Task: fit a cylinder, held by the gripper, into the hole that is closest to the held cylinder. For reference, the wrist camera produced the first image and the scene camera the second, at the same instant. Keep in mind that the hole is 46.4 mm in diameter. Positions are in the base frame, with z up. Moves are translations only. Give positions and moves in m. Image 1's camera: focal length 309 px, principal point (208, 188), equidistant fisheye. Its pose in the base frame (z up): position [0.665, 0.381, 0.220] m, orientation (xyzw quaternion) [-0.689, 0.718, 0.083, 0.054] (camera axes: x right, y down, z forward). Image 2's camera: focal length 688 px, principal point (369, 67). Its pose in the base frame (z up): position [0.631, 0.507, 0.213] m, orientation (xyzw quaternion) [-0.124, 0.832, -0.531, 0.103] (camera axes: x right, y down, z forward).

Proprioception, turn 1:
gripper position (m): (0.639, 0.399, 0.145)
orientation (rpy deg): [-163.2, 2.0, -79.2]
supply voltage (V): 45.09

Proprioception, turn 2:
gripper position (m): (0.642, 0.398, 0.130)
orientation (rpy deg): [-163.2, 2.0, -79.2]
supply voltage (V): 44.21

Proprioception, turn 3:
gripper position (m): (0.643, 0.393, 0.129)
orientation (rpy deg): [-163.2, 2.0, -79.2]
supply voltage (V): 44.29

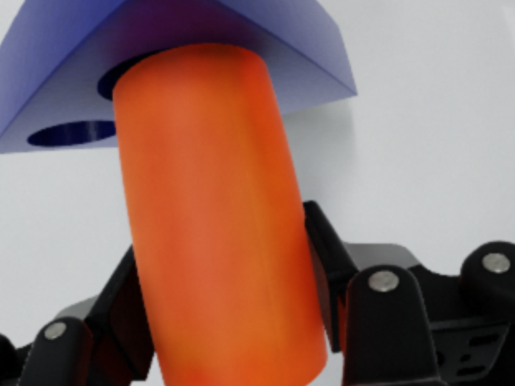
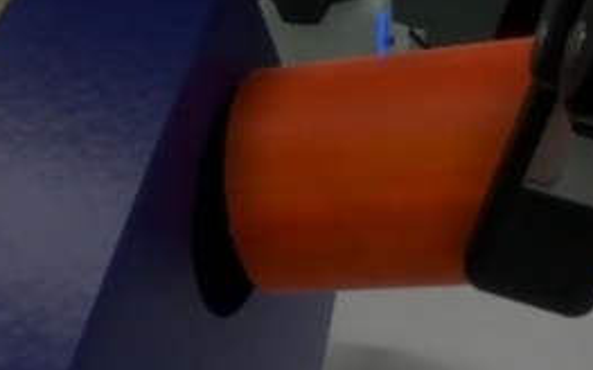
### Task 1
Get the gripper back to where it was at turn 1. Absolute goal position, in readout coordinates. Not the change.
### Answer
(0.639, 0.399, 0.145)
